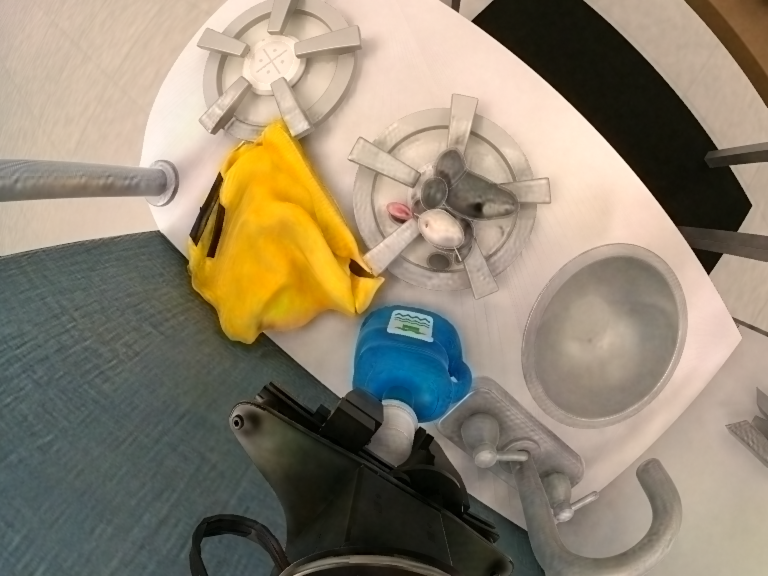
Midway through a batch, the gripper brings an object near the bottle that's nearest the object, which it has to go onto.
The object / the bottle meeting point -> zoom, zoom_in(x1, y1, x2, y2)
zoom_in(340, 400, 440, 500)
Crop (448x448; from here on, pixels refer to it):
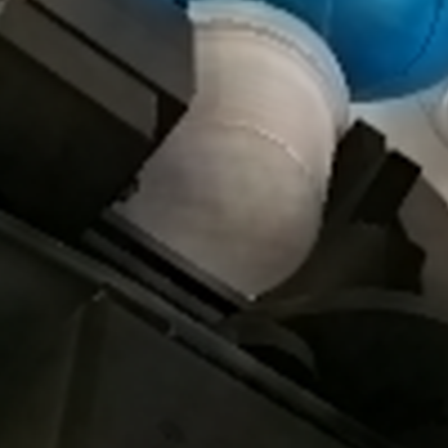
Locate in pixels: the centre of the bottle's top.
(252, 51)
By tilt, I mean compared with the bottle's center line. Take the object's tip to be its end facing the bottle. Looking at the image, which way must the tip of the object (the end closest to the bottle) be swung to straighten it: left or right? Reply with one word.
right
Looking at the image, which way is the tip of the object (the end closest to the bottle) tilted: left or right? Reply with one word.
left
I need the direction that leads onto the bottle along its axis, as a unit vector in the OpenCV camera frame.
[0.12, -0.19, 0.97]
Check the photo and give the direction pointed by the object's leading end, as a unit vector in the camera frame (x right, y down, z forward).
[0.06, -0.05, 1.00]
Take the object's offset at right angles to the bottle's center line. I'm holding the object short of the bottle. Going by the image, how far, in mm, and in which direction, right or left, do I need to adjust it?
1.6 mm, right
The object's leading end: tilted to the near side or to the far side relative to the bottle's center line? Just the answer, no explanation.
Far side
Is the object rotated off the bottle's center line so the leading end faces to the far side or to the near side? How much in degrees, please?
Far side, 8.5°
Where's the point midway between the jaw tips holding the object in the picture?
(200, 153)
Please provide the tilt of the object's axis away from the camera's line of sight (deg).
24.2°
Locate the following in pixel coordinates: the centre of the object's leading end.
(225, 107)
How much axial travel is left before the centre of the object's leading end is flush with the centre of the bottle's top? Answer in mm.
6.9 mm
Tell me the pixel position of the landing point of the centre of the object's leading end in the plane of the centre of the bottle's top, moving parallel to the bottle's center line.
(232, 73)
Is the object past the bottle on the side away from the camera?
Yes
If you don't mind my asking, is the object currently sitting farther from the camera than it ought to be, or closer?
farther
